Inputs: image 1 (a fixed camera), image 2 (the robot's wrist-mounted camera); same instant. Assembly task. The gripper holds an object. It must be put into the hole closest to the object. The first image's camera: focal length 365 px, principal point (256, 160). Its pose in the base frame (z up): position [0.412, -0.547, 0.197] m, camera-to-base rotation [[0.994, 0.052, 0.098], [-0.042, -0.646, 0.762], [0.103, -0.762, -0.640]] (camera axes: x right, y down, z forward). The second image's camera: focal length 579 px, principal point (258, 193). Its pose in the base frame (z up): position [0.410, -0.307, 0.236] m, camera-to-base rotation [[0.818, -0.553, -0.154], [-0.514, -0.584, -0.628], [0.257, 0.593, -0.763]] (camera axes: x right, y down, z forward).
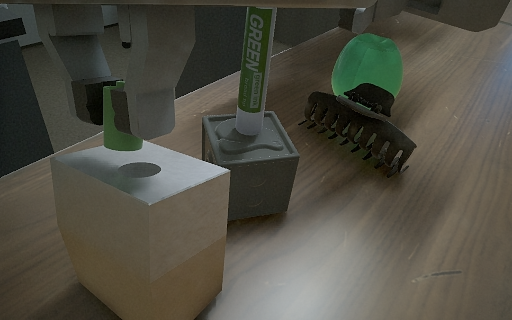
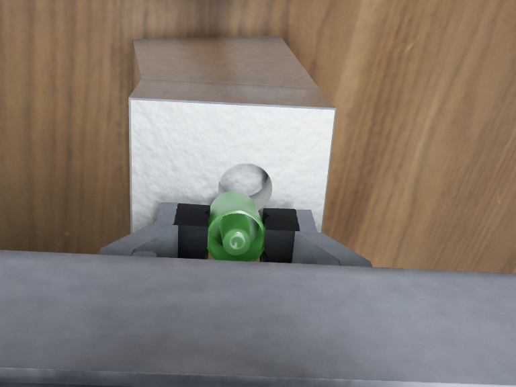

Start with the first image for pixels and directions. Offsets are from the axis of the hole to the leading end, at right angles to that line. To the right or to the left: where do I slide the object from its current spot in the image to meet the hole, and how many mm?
To the right, 6.3 mm
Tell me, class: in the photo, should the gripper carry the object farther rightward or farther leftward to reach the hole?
It should carry it farther rightward.
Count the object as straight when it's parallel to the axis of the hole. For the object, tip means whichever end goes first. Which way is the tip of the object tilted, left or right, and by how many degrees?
Left, 5 degrees
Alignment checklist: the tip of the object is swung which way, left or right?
left
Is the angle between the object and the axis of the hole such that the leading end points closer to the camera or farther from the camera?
Closer
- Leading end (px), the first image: (123, 146)
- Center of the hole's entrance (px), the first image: (139, 169)
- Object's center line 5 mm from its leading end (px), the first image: (123, 135)
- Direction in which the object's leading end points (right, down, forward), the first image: [-0.14, 0.95, 0.26]
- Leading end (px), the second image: (233, 214)
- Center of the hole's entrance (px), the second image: (245, 188)
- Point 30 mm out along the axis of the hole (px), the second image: (250, 225)
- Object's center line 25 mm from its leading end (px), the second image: (236, 240)
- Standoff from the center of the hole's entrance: 10.6 mm
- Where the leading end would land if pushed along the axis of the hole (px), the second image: (232, 201)
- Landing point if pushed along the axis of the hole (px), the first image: (124, 169)
